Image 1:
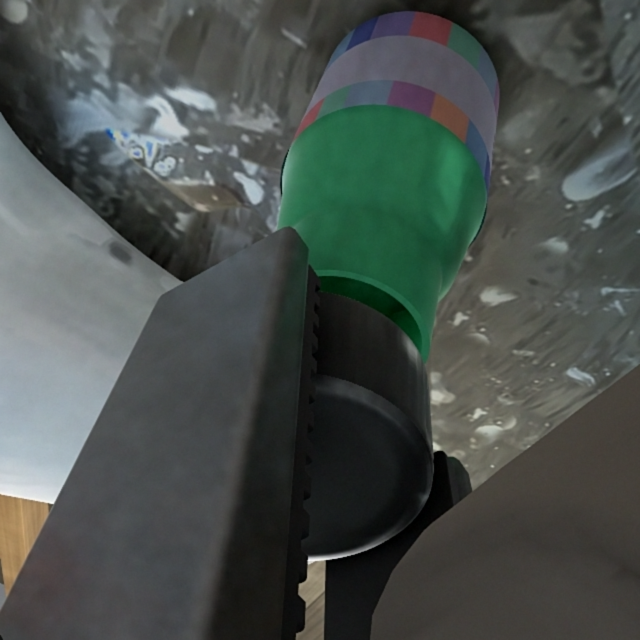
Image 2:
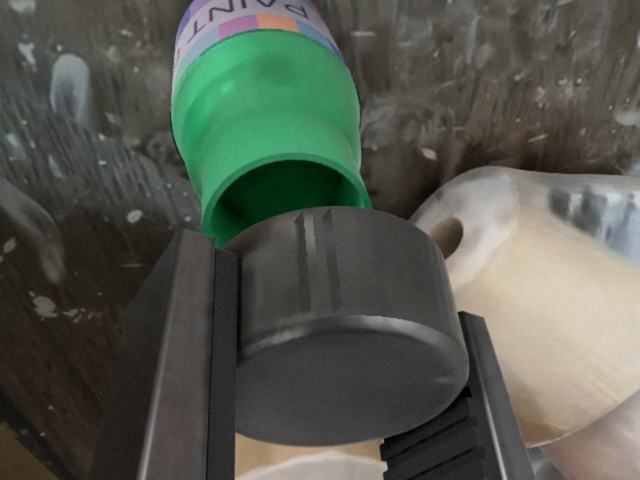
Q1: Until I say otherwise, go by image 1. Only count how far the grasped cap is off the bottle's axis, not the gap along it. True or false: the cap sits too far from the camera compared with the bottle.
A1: False
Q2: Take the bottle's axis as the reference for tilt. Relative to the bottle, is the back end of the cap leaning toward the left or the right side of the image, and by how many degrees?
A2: Toward the right side, 8 degrees
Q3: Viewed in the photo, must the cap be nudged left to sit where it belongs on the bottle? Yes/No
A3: No
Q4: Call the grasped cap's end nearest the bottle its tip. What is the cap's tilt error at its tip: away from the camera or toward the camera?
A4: The tip is off by 10° away from the camera.
